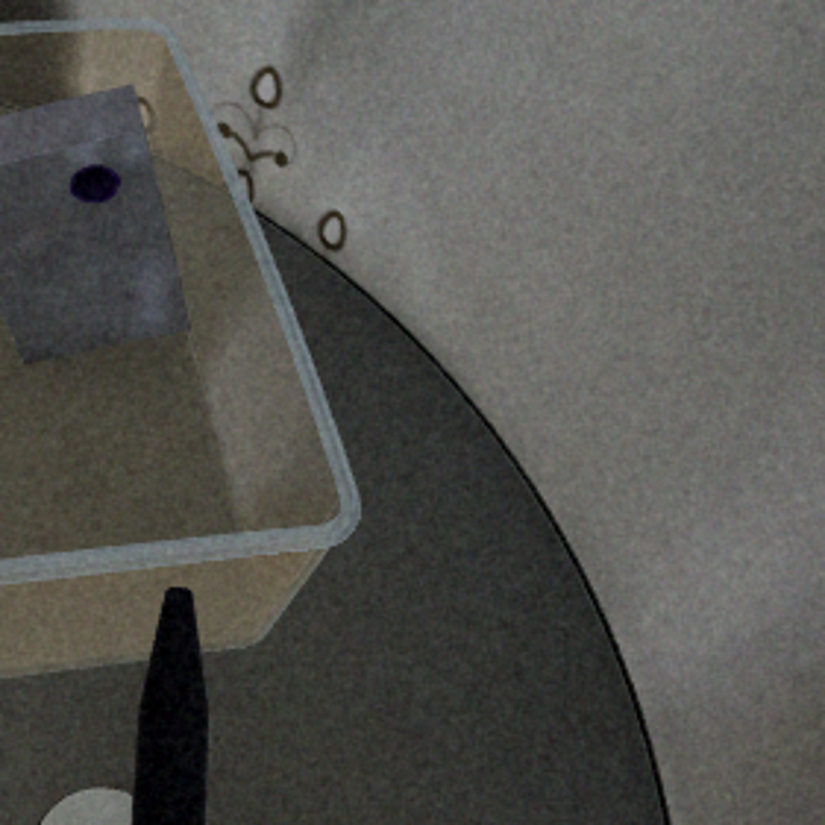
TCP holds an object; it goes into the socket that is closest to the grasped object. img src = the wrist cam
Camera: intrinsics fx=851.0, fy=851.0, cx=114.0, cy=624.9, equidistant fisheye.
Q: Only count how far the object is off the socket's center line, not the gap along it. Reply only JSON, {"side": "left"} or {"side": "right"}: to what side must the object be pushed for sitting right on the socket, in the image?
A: {"side": "left"}

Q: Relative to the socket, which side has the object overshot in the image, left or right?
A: Right

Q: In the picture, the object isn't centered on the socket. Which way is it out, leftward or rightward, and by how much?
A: Rightward, 4.6 mm

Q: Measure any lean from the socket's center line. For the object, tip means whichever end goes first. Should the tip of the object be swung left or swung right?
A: It should be swung left.
